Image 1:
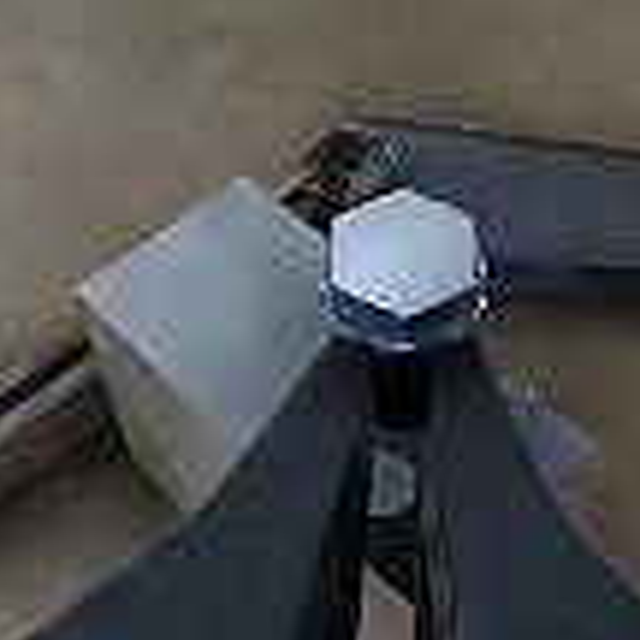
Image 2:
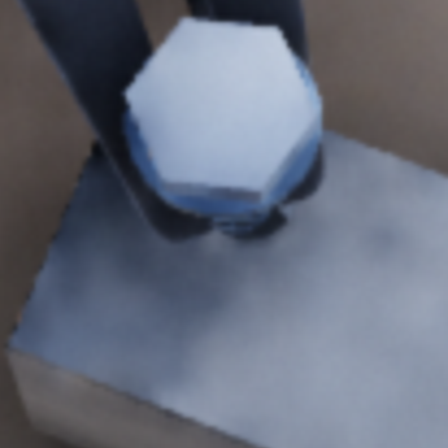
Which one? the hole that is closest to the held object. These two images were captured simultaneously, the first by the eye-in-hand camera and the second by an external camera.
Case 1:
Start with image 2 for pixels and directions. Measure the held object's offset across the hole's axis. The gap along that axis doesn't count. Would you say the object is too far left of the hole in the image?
Yes
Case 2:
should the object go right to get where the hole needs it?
yes
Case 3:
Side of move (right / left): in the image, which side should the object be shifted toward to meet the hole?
Right
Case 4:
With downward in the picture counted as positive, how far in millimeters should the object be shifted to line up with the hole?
-2.5 mm
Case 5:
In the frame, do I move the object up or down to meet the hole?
up
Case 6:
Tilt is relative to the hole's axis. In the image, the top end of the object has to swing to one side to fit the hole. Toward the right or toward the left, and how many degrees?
Toward the right, 3°
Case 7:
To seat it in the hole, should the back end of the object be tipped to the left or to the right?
right
